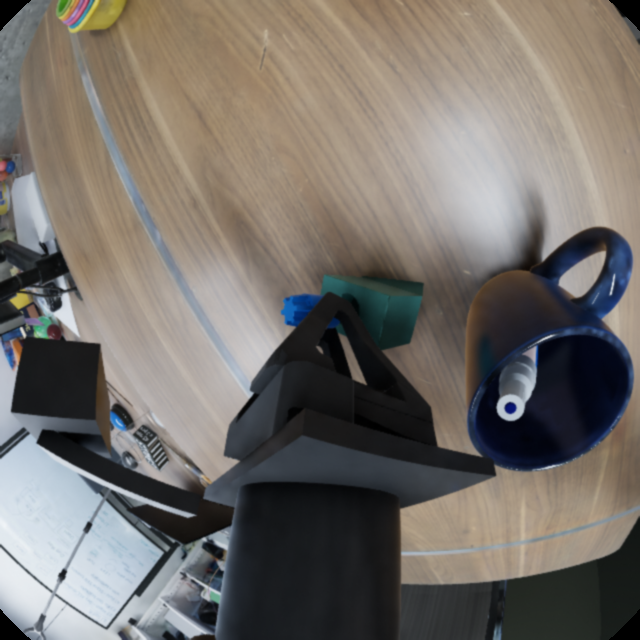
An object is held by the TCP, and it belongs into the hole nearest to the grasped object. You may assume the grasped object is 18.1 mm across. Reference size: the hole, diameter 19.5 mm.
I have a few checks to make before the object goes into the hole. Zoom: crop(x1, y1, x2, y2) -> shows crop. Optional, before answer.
crop(270, 250, 390, 370)
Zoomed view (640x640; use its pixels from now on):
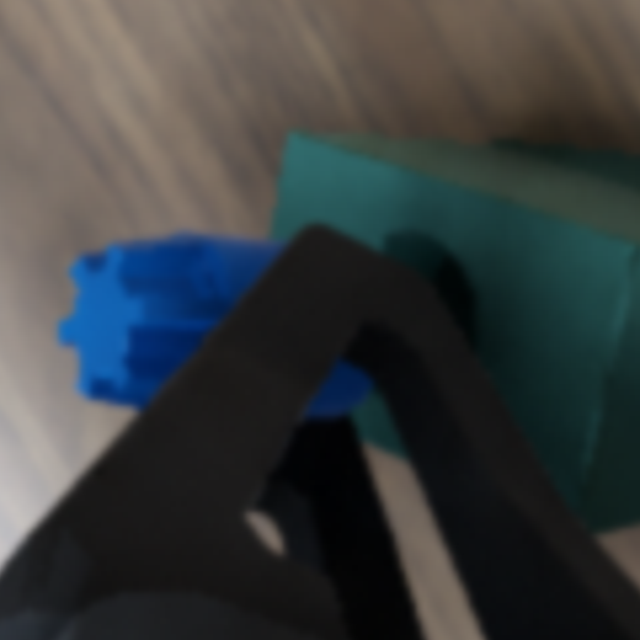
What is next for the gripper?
Tilt the object's back end 5° down in the image and 5° closer to the camera, pivoting on its leading end. Move the object 1 mm up in the image. Then guide it straight in.
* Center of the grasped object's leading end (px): (332, 331)
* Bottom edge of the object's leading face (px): (332, 417)
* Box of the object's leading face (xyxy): [279, 246, 389, 416]
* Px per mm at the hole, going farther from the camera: 6.8
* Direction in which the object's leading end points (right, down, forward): [0.79, 0.02, 0.61]
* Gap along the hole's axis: 12 mm
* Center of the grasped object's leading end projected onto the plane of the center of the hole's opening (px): (409, 327)
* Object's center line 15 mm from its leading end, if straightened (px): (225, 338)
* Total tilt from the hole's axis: 7°
